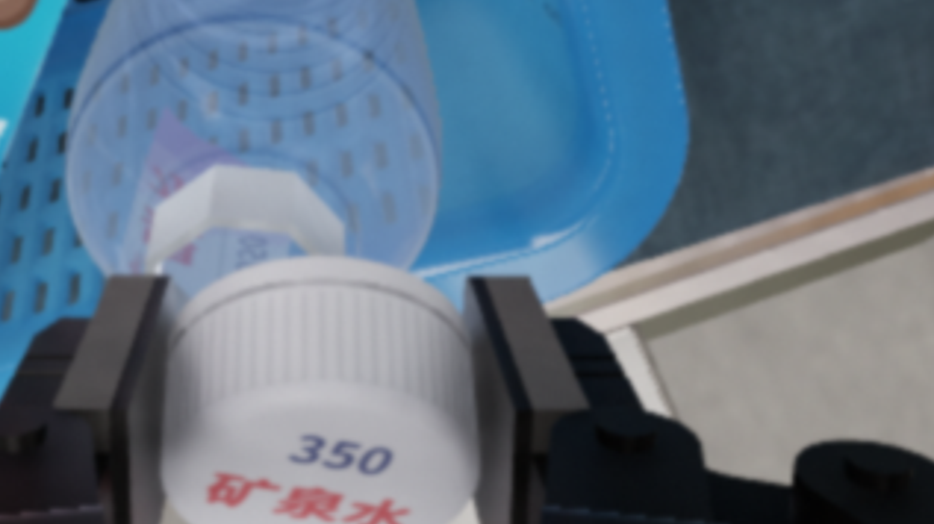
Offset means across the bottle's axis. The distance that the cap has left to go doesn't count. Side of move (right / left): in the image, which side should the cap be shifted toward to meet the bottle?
Left
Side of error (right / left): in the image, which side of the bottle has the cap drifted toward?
Right
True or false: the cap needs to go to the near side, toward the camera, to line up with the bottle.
False
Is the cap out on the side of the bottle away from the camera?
No
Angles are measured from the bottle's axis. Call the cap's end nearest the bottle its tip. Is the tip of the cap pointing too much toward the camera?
Yes
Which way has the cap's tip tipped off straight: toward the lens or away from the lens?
Toward the lens, by 17°.
